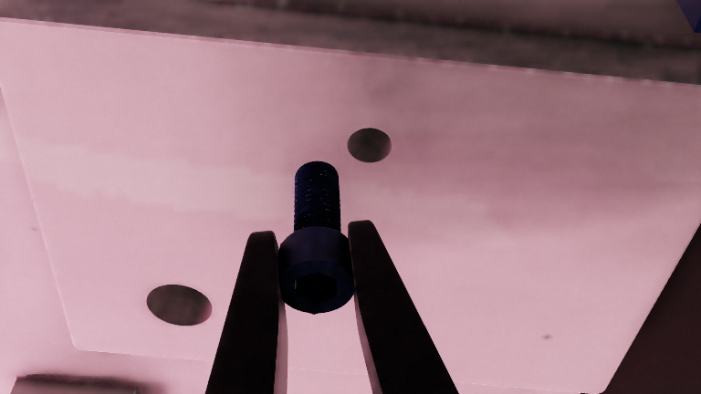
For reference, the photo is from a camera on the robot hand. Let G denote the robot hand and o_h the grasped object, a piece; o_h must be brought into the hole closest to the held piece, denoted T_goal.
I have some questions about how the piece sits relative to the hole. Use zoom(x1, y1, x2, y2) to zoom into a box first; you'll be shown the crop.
zoom(170, 10, 430, 270)
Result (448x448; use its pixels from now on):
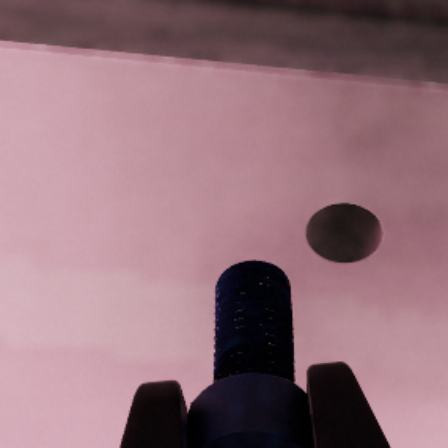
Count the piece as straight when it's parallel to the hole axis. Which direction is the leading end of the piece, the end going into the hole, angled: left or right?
left
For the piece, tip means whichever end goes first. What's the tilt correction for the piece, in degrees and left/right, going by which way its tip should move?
4° right
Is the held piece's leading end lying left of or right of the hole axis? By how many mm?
10.0 mm left
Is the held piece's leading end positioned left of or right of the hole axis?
left
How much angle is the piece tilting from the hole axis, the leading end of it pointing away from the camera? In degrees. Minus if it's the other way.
3
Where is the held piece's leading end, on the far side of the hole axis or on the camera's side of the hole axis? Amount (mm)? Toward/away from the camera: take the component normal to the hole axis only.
3.9 mm to the camera's side
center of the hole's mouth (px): (344, 234)
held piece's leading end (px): (252, 286)
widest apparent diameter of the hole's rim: 75 px
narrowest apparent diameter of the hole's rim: 58 px
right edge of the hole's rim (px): (382, 237)
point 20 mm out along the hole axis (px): (339, 350)
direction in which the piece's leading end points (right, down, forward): [-0.04, -0.65, 0.76]
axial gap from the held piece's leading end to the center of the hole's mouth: 14.9 mm
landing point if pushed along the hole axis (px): (262, 202)
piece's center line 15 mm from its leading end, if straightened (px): (241, 384)
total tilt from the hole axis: 5°
